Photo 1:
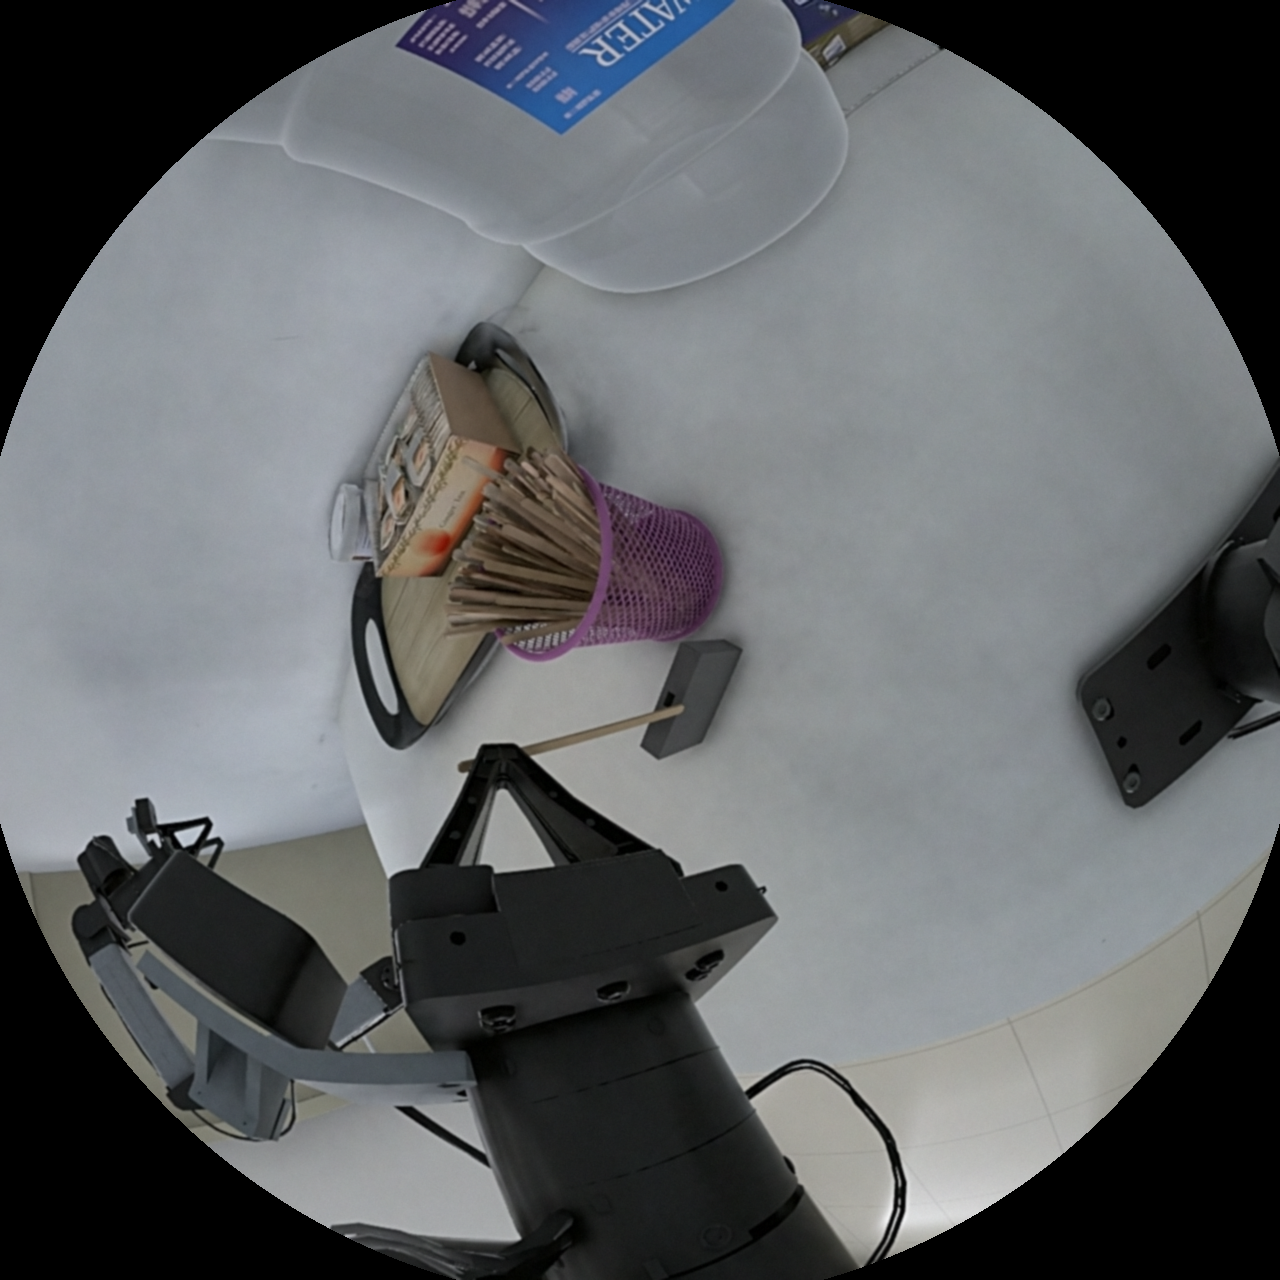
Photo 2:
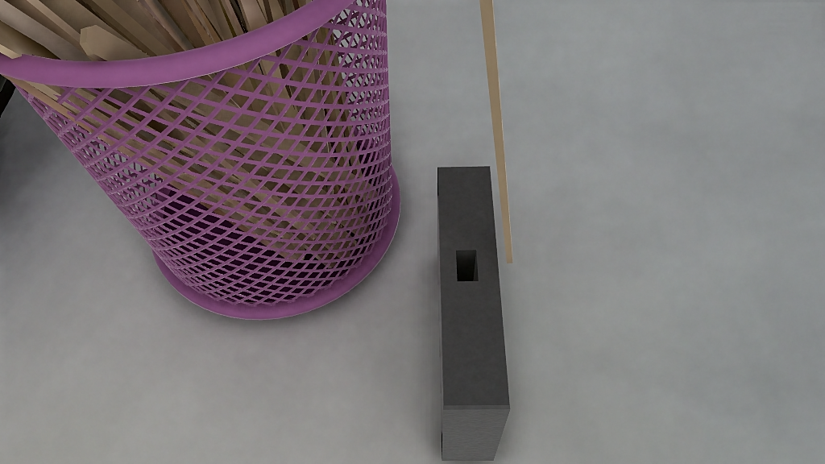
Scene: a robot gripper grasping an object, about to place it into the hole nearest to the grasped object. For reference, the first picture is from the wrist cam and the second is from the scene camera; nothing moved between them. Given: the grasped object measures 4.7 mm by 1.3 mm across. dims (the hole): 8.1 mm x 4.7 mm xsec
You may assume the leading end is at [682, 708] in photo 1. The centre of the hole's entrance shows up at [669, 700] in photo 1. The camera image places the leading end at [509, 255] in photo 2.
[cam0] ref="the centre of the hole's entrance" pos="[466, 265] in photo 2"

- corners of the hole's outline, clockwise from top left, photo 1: [668, 690], [675, 695], [669, 709], [662, 704]
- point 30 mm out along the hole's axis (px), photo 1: [629, 709]
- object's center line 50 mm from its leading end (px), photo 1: [595, 733]
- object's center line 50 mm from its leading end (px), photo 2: [498, 135]
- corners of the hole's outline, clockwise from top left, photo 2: [455, 250], [476, 249], [478, 281], [457, 281]
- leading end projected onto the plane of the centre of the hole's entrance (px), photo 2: [508, 259]
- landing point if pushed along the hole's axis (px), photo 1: [684, 707]
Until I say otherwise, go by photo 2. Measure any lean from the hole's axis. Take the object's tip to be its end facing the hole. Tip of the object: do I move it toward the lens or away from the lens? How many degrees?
Toward the lens, 11°
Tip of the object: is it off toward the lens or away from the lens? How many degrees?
Away from the lens, 11°
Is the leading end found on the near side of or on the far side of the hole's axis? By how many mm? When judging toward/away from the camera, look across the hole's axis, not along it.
far side, 3.0 mm
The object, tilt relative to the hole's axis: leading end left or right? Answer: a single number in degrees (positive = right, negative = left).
6
